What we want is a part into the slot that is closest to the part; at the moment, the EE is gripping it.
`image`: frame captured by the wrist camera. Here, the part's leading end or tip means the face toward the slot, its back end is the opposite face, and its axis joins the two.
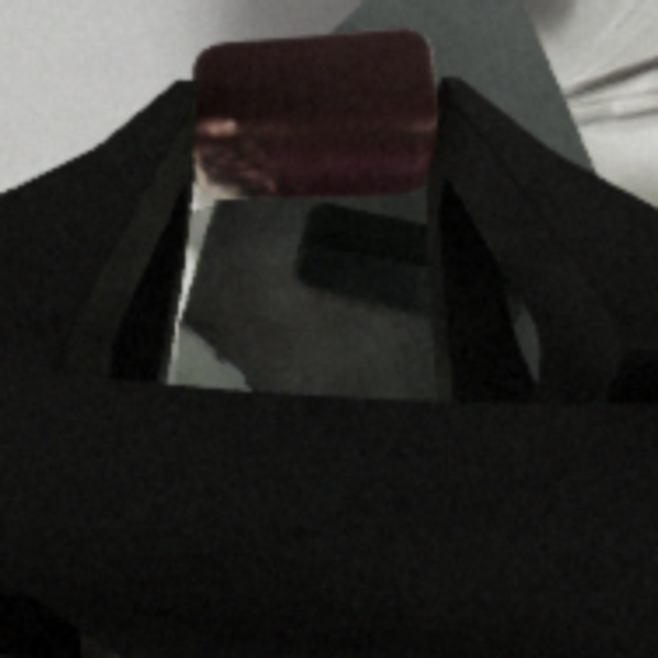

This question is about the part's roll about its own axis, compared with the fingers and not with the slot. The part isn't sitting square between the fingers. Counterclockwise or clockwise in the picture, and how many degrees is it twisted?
Counterclockwise, 4.3°
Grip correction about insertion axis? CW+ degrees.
+4.3°
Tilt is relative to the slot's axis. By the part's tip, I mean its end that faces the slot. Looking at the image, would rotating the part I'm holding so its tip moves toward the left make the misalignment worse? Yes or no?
No
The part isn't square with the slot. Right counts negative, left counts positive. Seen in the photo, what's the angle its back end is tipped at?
8.1°
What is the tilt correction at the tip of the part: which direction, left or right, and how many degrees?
Left, 8.1°
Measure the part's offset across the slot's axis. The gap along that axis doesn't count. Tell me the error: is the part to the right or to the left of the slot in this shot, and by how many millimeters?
To the left, 18.4 millimeters
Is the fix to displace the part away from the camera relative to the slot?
No
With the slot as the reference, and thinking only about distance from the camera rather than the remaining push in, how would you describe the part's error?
Further from the camera than the target
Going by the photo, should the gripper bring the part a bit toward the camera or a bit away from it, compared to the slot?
A bit toward the camera, 4.3 mm.
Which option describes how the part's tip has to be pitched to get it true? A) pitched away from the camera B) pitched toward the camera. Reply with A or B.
B
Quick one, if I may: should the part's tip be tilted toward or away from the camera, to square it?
Toward
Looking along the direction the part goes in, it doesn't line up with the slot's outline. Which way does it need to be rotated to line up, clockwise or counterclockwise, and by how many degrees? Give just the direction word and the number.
clockwise 13.0
